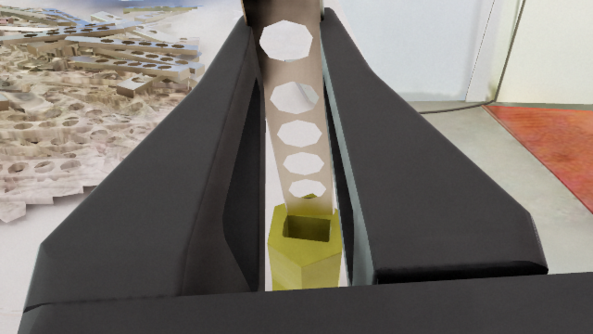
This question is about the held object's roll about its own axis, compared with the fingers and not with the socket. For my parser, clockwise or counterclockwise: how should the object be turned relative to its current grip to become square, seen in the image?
counterclockwise
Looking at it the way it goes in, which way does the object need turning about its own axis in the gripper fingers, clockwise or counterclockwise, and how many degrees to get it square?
4° counterclockwise
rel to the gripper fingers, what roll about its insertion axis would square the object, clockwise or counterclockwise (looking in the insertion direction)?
counterclockwise
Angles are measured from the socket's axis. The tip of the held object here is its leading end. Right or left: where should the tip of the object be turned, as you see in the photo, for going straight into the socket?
left
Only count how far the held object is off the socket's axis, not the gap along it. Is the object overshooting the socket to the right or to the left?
right
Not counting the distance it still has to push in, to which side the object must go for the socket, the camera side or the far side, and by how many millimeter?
To the camera side, 3.5 mm.
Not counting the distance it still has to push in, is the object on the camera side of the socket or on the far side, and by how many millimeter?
On the far side, 3.5 mm.
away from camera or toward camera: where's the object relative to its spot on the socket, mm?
away from camera, 3.5 mm
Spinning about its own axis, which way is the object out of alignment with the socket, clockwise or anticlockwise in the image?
It's out anticlockwise.
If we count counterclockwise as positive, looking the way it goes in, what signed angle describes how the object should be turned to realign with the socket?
-6°
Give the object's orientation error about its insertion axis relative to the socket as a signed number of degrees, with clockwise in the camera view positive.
-6°
